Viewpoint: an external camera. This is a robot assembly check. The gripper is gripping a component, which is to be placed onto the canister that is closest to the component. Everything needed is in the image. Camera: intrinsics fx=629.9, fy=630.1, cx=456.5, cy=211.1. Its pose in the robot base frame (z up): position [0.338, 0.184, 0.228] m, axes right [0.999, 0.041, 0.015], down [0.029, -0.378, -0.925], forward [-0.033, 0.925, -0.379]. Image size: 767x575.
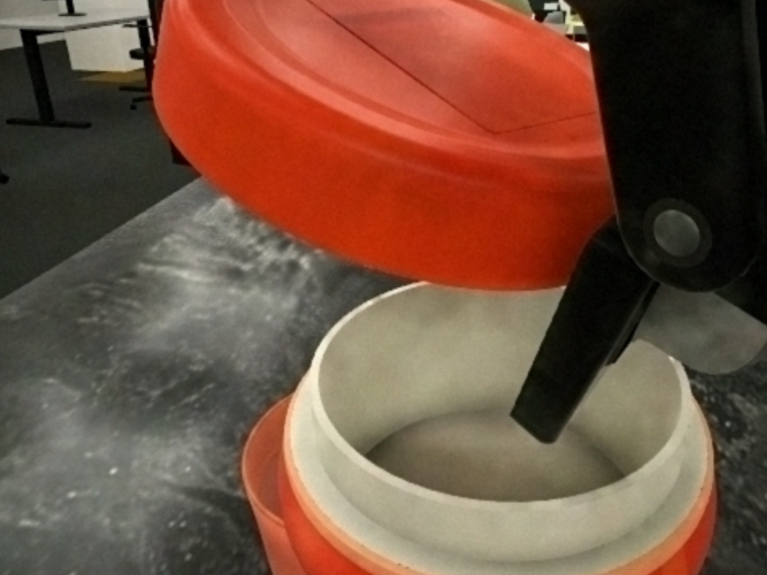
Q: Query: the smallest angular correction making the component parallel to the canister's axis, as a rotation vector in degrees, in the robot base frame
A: [-10, -19, 0]
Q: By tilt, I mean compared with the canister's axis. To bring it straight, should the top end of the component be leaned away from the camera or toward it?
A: Lean it 11 degrees away from the camera.
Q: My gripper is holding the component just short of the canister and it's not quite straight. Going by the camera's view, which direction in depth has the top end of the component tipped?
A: Toward the camera
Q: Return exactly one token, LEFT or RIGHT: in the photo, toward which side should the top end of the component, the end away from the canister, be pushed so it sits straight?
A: LEFT
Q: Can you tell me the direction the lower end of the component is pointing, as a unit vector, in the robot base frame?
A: [-0.32, 0.17, -0.93]
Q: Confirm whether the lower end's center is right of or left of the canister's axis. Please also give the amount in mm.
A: Left, 14 mm
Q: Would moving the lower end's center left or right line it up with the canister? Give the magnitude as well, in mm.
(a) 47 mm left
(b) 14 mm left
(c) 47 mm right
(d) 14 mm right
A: d
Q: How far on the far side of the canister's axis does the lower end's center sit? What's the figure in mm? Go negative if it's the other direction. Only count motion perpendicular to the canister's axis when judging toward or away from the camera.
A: 4
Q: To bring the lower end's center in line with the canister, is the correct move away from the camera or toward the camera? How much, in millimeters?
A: Toward, 4 mm
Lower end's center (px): (417, 126)
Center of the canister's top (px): (497, 360)
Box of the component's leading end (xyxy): [151, 21, 636, 294]
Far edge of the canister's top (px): (490, 273)
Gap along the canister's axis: 40 mm
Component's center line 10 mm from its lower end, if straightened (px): (416, 60)
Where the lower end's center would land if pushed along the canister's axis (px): (419, 345)
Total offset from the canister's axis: 14 mm
